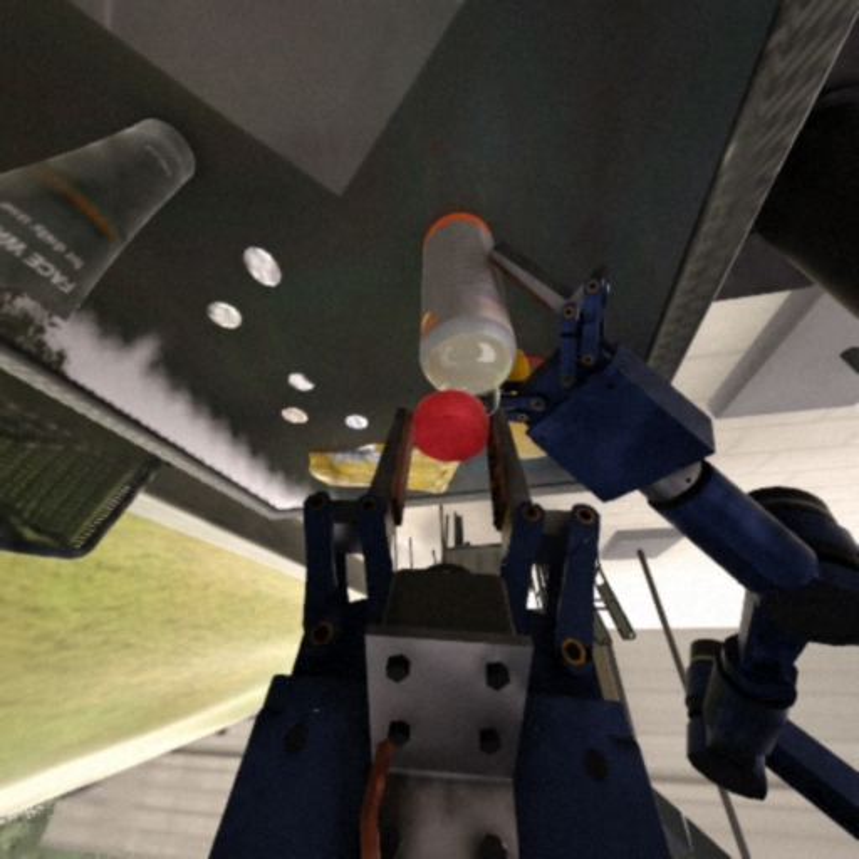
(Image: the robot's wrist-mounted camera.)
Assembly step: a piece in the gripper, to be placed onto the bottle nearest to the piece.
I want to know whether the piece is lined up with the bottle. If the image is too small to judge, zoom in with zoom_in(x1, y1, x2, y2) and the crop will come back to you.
zoom_in(390, 310, 560, 480)
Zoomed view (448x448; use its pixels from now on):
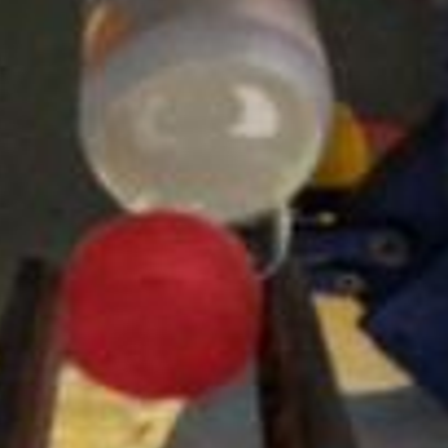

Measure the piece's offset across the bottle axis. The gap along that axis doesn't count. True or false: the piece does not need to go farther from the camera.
False

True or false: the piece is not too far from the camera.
True

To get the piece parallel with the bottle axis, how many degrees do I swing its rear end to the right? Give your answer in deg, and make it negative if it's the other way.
2

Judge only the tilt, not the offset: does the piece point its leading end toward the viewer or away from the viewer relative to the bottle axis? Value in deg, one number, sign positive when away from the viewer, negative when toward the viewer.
8

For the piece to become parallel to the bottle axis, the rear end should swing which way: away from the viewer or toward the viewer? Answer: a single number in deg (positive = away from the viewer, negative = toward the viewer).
8

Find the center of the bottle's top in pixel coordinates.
(216, 248)

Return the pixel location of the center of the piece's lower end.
(160, 277)

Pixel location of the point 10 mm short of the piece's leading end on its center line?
(159, 313)

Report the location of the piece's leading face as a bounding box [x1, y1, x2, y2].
[69, 205, 254, 338]

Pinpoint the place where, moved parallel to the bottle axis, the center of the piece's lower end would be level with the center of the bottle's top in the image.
(159, 237)

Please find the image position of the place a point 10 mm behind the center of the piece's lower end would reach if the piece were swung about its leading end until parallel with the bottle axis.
(162, 318)

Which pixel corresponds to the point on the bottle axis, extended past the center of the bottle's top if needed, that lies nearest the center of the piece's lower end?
(219, 287)
